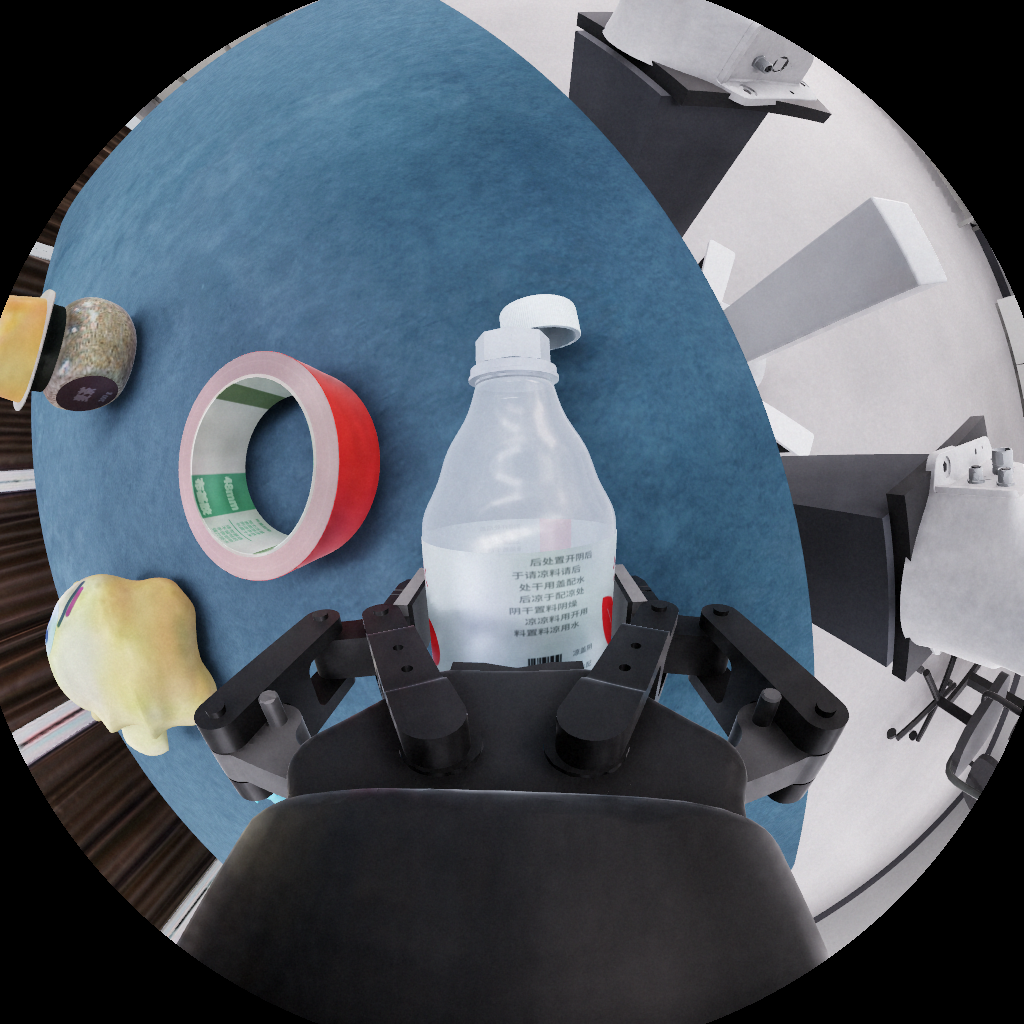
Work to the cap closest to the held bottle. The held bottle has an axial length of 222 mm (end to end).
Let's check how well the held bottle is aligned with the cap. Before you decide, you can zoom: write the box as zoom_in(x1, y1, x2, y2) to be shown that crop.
zoom_in(250, 230, 620, 600)
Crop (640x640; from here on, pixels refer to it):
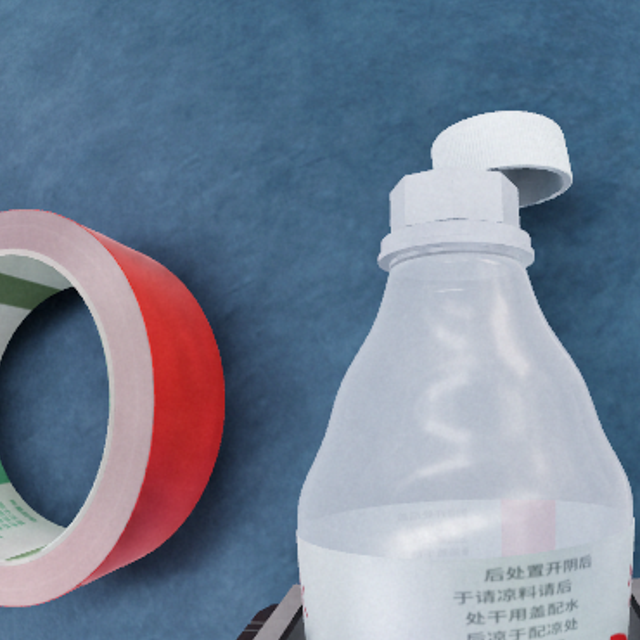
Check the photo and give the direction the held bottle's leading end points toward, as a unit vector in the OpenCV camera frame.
[-0.03, -0.99, -0.11]
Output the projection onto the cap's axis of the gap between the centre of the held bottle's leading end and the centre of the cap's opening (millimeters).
4
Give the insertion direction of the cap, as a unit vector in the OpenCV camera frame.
[-0.13, -0.99, -0.10]
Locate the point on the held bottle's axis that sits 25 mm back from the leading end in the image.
(457, 304)
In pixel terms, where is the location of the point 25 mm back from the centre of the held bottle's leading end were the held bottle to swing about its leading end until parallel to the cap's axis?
(470, 303)
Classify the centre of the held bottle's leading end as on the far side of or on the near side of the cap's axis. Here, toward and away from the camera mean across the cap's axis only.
Near side
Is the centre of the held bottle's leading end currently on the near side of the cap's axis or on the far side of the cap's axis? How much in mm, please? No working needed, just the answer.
16 mm to the near side
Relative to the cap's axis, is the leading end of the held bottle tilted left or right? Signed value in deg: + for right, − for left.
+6
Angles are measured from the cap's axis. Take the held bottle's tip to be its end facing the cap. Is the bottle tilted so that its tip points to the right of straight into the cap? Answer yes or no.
yes
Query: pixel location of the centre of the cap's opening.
(505, 190)
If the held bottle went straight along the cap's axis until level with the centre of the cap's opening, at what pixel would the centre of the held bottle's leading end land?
(451, 173)
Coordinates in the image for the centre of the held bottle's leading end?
(453, 189)
